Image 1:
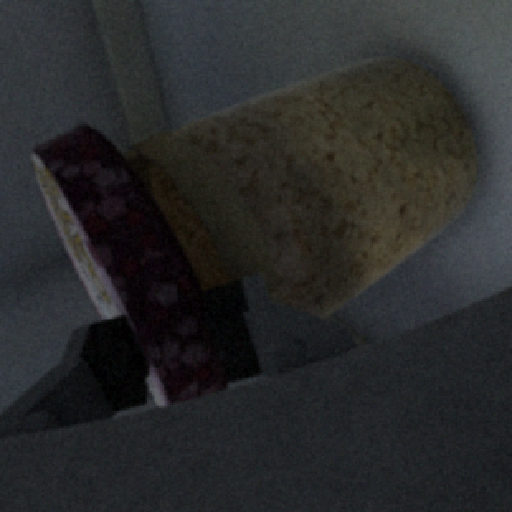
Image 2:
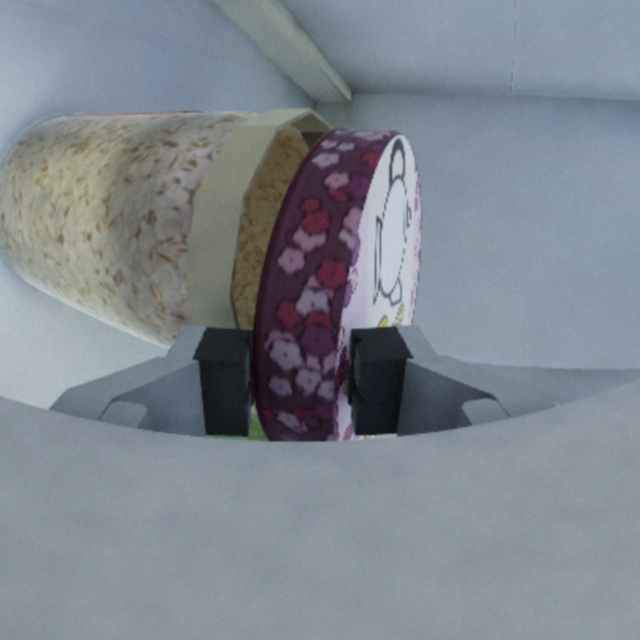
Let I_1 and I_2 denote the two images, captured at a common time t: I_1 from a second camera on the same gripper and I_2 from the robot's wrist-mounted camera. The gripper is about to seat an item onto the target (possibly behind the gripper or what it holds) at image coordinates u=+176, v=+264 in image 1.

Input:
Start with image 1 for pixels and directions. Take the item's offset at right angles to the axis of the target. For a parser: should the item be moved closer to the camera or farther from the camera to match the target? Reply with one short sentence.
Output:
It should be moved farther from the camera.
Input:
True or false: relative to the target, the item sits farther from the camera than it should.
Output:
False
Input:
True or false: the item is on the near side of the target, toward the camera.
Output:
True
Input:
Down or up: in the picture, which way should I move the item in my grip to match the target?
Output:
down
